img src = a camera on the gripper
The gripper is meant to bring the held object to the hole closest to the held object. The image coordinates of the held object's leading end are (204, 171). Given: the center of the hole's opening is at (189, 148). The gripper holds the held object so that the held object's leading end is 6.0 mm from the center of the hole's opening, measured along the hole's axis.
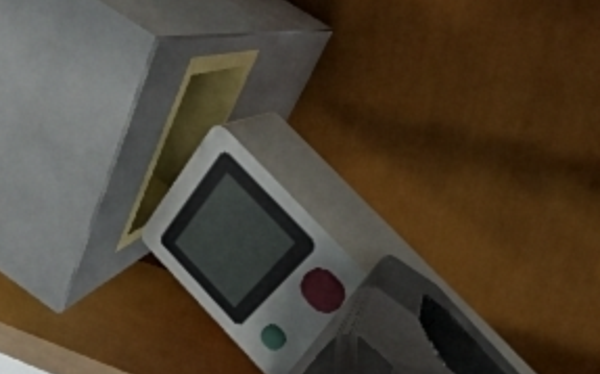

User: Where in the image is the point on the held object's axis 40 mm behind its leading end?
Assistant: (316, 287)
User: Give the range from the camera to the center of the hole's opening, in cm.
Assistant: 12.8 cm
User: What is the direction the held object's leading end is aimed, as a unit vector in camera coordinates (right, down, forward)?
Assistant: [-0.70, -0.71, 0.12]
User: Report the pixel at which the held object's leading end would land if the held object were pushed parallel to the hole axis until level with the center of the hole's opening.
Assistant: (185, 158)
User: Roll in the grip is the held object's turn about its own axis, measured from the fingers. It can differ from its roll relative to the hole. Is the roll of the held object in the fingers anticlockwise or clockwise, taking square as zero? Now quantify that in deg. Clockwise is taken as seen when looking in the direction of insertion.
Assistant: anticlockwise, 8°
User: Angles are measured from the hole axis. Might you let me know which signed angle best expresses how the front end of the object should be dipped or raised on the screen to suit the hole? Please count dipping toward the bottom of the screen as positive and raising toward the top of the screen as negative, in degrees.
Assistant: +12°
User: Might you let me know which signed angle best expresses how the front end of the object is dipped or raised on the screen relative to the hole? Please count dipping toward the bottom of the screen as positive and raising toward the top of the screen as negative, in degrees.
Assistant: -12°
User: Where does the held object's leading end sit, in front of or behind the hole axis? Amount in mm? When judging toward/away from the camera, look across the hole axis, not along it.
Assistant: behind, 1.8 mm
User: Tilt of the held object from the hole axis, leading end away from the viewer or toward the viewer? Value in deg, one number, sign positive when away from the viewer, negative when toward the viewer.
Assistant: 0
